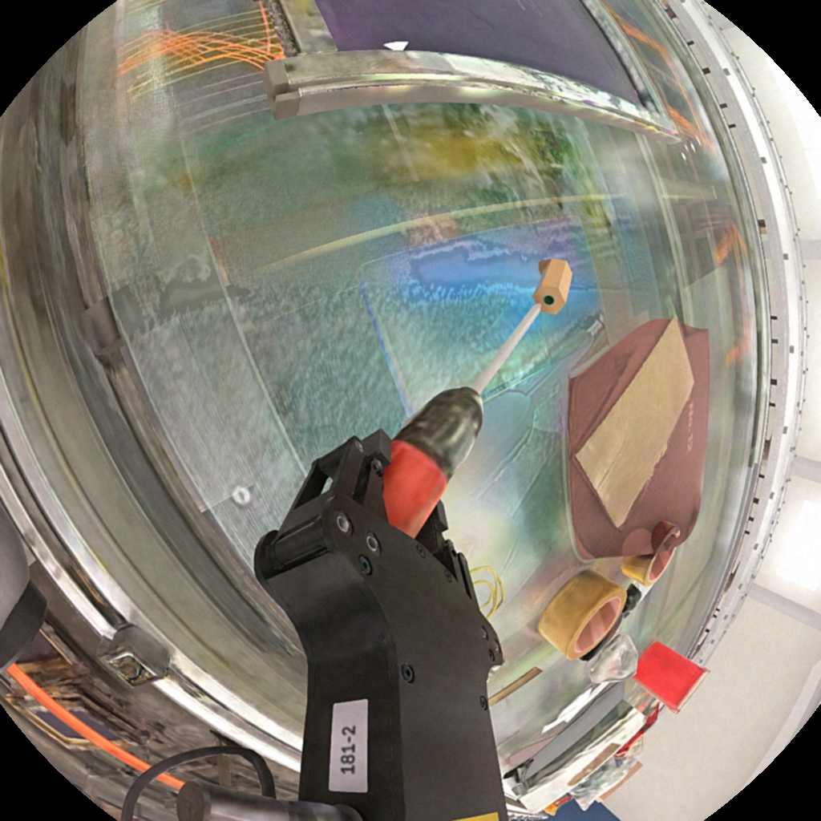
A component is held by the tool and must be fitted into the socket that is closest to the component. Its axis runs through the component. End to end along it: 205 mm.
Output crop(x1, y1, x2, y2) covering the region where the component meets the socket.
crop(480, 260, 580, 360)
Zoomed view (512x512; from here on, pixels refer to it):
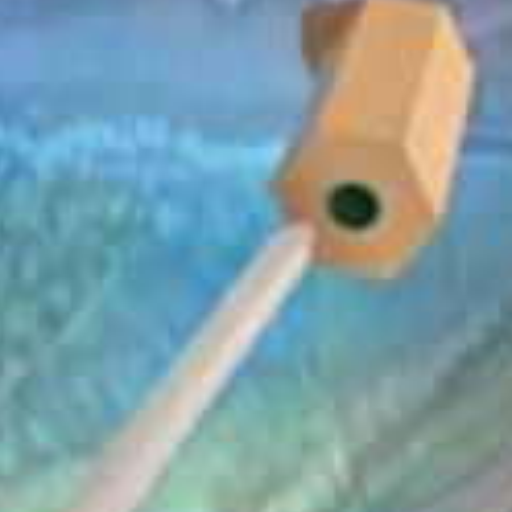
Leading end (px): x=306, y=228
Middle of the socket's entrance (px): x=353, y=206
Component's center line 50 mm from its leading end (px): x=149, y=444
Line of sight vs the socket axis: 27°
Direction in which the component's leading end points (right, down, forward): [0.59, -0.68, 0.45]
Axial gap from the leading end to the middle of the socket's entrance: 0.24 cm
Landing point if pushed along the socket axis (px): x=309, y=220
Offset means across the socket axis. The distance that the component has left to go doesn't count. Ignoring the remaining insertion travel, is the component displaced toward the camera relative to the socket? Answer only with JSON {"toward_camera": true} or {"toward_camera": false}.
{"toward_camera": false}
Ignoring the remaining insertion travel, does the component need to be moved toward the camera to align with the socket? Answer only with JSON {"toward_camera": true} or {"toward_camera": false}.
{"toward_camera": true}
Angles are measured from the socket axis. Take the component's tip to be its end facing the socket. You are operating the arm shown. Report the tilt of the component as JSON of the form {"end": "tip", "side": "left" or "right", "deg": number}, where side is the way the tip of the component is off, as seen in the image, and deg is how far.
{"end": "tip", "side": "right", "deg": 9}
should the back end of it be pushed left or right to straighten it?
right
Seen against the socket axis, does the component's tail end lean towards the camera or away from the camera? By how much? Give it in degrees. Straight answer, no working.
Away, 7°
